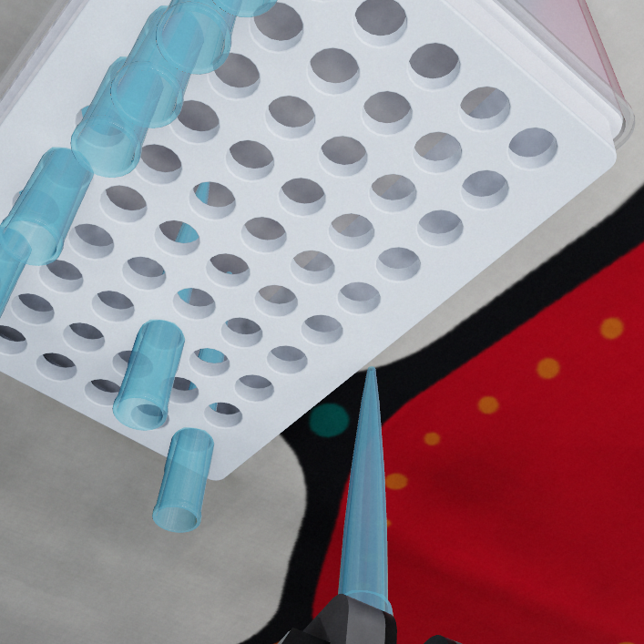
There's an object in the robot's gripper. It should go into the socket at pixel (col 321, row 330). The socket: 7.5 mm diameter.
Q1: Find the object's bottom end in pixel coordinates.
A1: (371,369)

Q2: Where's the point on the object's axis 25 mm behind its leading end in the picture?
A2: (367,467)

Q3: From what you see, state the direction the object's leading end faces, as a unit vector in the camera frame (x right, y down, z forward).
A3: [0.02, -0.55, 0.83]

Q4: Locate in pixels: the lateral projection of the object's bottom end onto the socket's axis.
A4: (320,343)

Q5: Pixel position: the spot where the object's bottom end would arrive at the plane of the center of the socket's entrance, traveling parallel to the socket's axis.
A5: (372,356)

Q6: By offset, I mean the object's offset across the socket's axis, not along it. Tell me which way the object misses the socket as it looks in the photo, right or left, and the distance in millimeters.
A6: Right, 10 millimeters

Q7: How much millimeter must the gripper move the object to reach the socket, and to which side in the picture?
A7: 10 mm to the left

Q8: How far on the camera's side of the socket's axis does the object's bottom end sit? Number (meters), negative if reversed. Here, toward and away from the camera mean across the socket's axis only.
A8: -0.006

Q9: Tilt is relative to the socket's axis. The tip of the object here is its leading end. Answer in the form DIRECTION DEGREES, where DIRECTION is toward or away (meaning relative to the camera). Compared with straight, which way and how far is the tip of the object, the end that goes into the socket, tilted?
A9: away 6

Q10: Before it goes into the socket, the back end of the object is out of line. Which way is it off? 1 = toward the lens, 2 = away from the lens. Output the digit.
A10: 1
